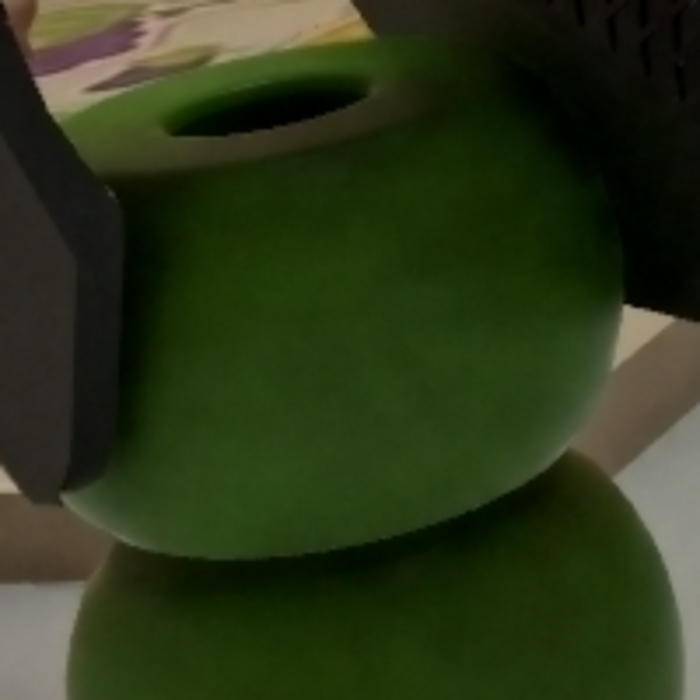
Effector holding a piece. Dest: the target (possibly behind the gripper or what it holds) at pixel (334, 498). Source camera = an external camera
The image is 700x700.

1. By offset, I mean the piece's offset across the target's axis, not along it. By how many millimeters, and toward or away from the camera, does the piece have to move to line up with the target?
2.0 mm away from the camera.
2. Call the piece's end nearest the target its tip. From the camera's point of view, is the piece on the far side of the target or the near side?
The near side
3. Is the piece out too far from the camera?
No
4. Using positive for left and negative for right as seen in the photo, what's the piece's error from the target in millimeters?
-0.6 mm
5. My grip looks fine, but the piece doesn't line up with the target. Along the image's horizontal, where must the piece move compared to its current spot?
To the left of it.
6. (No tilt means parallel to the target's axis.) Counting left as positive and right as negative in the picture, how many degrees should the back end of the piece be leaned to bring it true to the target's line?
2°
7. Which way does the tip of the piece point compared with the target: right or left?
Left
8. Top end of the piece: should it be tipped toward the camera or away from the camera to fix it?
away
